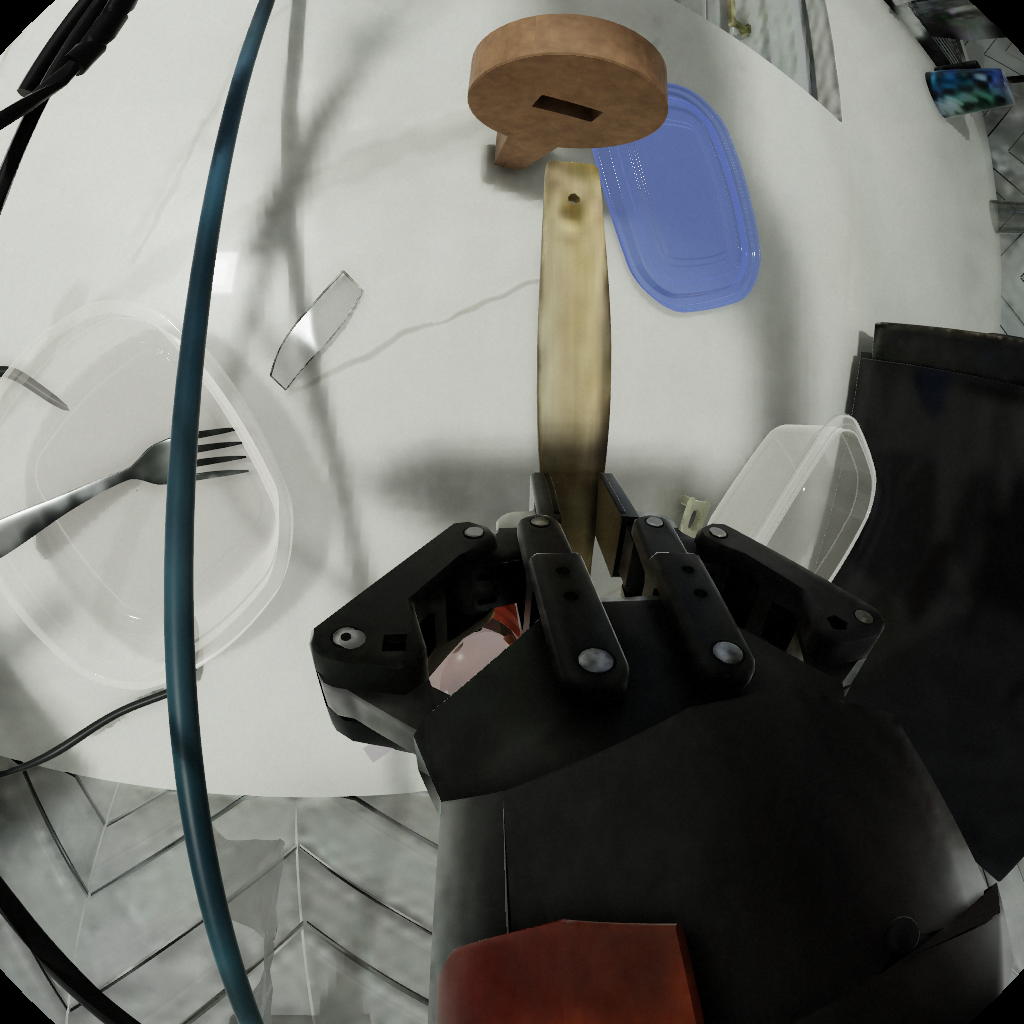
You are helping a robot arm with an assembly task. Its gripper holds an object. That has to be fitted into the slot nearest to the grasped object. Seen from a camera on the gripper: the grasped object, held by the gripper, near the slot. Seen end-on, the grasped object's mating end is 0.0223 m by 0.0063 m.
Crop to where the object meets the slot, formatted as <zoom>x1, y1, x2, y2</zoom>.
<zoom>440, 50, 740, 350</zoom>
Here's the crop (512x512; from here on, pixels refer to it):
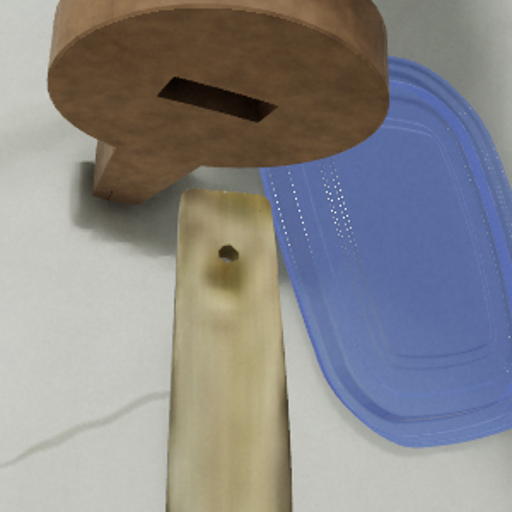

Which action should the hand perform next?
Swing the object's rear end 11.0° away from the viewer, pivoting on its leading end. Turn it 16.9° clockwise, as seen from its rear end. Shift the object 2.8 mm to the left and 8.4 mm toward the viewer. Then guide it straight in.

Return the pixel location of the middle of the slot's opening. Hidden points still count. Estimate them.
[217, 100]

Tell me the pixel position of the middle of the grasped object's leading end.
[225, 196]

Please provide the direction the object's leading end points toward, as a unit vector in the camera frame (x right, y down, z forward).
[0.06, -0.99, -0.11]

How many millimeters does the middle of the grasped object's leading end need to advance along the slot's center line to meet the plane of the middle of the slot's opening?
24.1 mm

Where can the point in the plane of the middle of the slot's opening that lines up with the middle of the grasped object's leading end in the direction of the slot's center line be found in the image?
[228, 117]

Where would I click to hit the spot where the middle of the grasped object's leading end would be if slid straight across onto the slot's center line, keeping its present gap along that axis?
[214, 181]
